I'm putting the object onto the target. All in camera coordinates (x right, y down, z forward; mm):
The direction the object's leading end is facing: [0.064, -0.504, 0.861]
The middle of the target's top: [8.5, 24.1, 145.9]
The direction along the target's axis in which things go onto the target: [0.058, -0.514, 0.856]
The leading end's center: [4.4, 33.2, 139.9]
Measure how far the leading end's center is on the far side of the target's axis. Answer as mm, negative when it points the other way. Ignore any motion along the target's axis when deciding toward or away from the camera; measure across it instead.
4.6
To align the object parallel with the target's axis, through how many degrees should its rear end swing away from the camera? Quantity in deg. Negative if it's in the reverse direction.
1
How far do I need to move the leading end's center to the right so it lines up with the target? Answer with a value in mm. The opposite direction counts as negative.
3.6
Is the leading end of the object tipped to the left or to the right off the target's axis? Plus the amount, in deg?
0°
